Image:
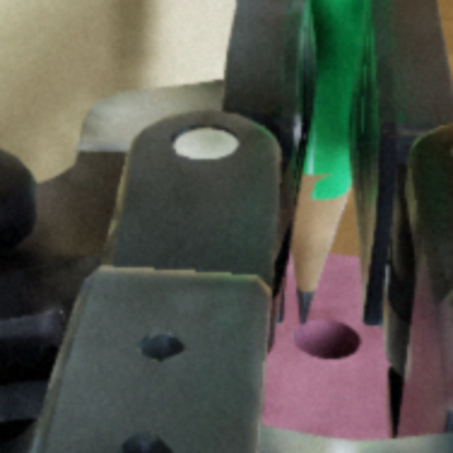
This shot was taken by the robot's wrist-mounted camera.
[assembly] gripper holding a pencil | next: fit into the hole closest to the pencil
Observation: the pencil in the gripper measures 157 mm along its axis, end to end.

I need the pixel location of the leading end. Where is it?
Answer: (302, 323)

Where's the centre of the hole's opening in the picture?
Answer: (326, 338)

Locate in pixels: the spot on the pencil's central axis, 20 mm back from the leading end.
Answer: (315, 190)

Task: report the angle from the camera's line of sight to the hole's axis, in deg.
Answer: 55

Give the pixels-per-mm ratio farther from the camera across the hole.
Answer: 4.7

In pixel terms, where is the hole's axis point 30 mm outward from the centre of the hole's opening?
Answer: (346, 121)

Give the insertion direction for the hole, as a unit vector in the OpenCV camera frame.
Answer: [-0.07, 0.89, 0.45]

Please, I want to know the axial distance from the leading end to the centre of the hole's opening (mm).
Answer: 2

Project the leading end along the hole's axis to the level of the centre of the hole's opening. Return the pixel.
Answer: (301, 336)

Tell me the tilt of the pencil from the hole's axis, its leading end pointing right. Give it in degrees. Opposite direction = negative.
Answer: -1

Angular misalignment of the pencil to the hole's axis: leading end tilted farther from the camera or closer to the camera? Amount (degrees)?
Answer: 6° farther

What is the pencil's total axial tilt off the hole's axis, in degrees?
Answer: 6
